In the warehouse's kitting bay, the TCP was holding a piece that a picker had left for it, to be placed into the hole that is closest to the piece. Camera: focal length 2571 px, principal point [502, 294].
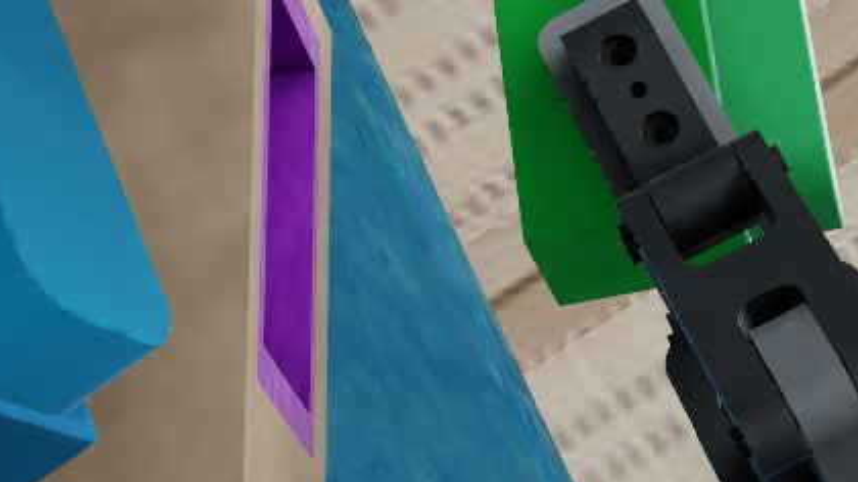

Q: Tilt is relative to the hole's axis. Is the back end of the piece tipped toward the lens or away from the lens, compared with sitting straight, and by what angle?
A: Toward the lens, 2°
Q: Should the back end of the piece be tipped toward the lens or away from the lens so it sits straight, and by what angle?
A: Away from the lens, 2°
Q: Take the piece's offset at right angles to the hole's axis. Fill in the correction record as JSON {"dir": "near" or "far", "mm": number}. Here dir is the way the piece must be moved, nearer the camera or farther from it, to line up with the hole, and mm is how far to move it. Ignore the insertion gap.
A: {"dir": "near", "mm": 14}
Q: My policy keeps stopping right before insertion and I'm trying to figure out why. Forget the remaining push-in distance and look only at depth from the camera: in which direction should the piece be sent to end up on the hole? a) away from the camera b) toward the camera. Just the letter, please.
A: b
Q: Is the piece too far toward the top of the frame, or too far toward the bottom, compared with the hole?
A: Too far toward the top
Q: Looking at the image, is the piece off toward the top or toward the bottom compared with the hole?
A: It's off toward the top of the image.
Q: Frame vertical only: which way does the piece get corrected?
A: Toward the bottom
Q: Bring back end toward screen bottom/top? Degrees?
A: Toward screen bottom, 7°
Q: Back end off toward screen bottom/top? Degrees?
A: Toward screen top, 7°
